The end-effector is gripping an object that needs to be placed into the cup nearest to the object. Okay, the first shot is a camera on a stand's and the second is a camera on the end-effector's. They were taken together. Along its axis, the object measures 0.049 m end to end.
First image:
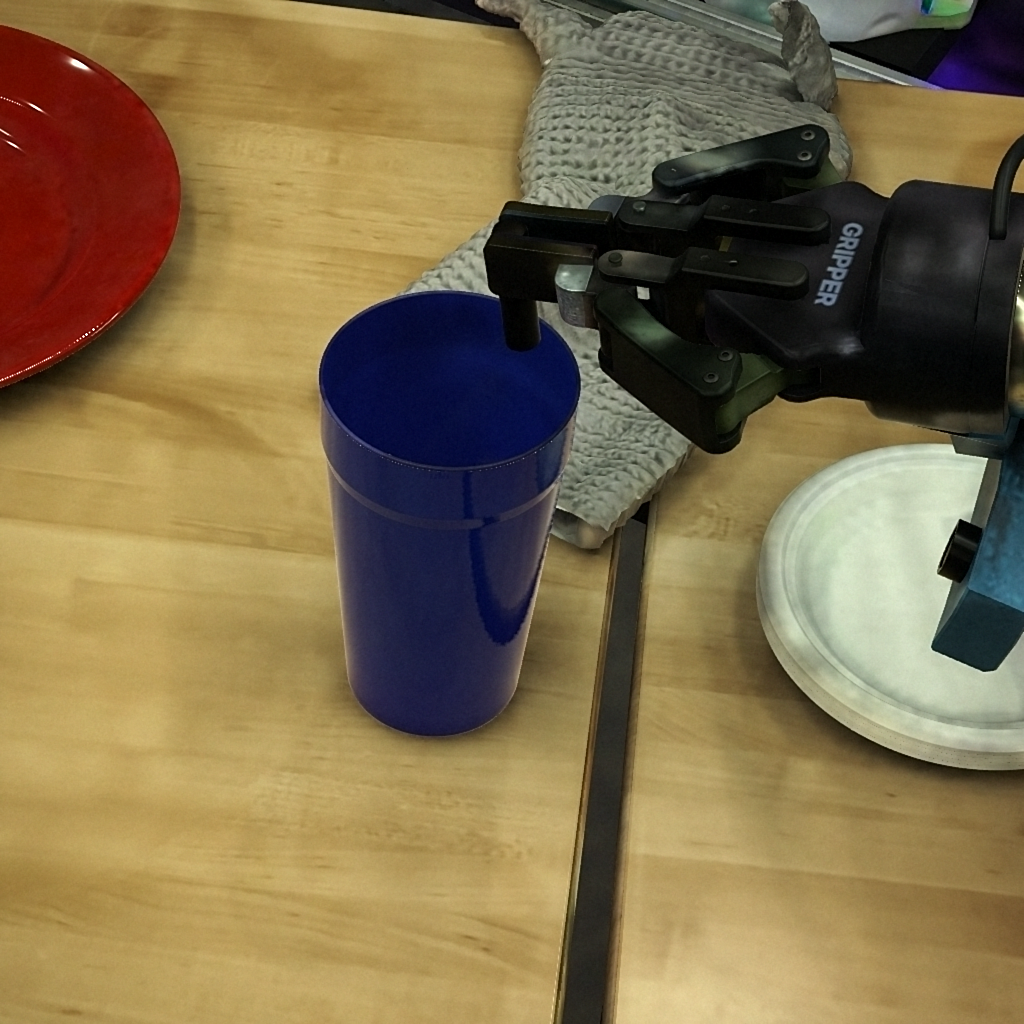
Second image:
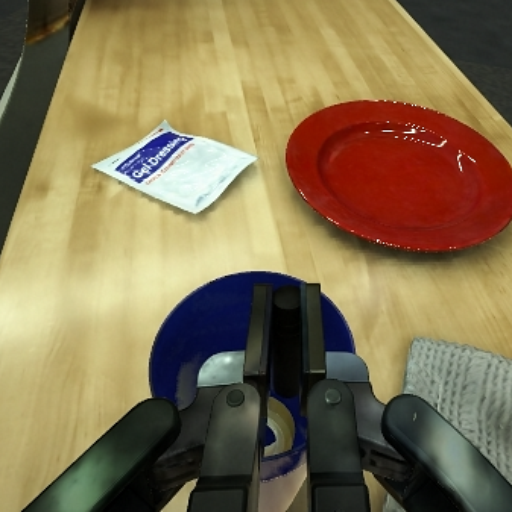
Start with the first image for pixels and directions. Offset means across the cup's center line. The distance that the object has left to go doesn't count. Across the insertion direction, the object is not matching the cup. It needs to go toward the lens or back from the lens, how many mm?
Toward the lens, 7.2 mm.
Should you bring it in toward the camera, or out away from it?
In toward the camera
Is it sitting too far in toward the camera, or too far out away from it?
Too far out away from it
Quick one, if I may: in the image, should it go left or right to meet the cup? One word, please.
left
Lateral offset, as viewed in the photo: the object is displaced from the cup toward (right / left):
Right
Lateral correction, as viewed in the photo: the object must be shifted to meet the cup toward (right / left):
Left
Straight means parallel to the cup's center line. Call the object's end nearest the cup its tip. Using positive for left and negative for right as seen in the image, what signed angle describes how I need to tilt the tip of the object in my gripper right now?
8°
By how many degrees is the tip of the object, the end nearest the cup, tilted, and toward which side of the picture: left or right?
8° to the right
